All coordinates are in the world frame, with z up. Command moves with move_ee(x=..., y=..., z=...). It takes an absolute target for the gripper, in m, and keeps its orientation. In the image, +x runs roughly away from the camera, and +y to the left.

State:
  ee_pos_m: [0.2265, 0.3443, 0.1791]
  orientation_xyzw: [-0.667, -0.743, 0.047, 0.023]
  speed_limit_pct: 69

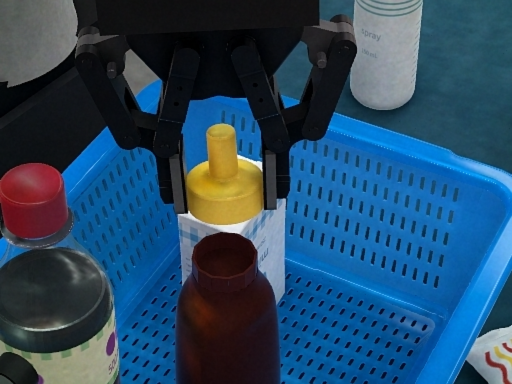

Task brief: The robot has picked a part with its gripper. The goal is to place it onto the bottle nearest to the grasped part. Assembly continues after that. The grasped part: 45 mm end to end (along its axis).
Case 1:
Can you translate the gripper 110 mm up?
move_ee(x=0.2265, y=0.3443, z=0.2891)
